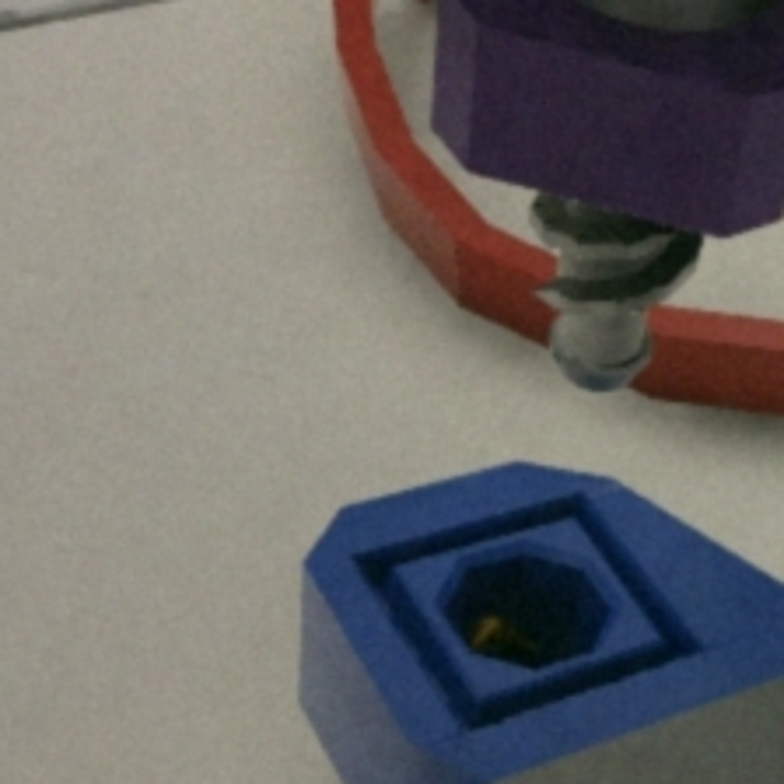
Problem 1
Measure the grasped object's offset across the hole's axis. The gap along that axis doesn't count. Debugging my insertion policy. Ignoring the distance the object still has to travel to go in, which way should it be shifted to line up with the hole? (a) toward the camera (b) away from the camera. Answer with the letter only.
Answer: b

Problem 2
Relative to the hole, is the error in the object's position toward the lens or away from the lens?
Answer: Toward the lens

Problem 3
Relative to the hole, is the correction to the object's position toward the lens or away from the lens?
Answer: Away from the lens

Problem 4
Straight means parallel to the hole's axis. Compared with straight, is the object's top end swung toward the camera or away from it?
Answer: The top end is swung toward the camera.

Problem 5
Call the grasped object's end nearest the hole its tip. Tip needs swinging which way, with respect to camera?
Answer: Toward the camera.

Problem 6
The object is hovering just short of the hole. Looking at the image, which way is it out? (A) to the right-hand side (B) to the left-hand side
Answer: A
